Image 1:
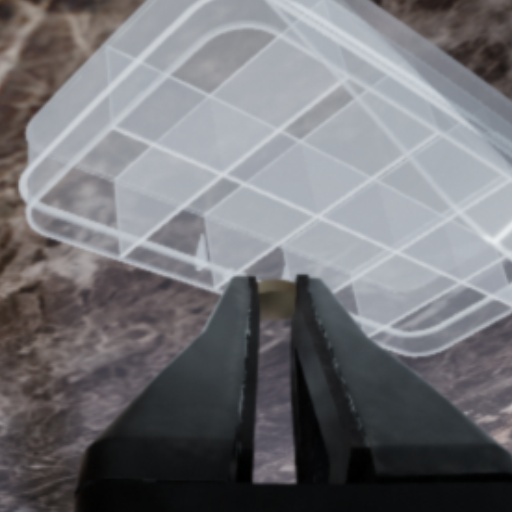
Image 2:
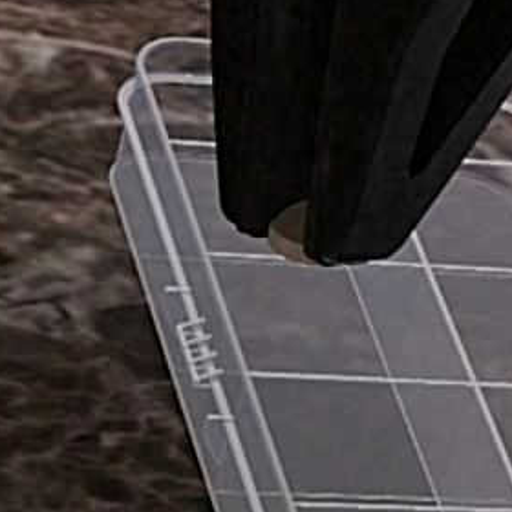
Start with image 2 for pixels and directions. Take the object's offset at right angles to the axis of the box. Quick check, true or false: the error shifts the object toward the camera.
False
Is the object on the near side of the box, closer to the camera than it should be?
No
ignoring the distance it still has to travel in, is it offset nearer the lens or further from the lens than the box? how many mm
further from the lens, 5.6 mm
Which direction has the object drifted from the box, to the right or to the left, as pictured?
It has drifted to the left.
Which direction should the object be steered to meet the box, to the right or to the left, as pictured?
It should be steered to the right.
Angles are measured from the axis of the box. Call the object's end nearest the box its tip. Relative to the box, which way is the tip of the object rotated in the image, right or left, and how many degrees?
Right, 8 degrees
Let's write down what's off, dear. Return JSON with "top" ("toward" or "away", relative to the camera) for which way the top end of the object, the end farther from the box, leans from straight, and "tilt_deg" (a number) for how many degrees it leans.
{"top": "away", "tilt_deg": 4}
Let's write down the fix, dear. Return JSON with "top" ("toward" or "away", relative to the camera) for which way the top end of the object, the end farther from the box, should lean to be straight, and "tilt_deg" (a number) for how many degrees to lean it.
{"top": "toward", "tilt_deg": 4}
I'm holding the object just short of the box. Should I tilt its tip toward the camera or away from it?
Away from the camera.
